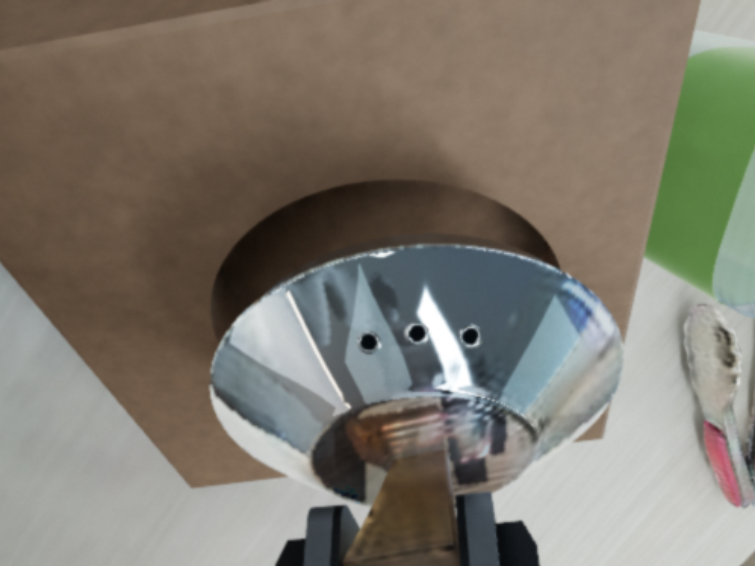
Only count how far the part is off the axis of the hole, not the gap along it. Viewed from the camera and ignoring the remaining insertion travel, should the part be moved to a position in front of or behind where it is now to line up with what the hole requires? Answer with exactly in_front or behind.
behind
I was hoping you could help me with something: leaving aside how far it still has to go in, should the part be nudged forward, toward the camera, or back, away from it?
back
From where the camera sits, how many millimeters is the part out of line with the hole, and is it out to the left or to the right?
5 mm, to the right
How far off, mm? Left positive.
-5 mm
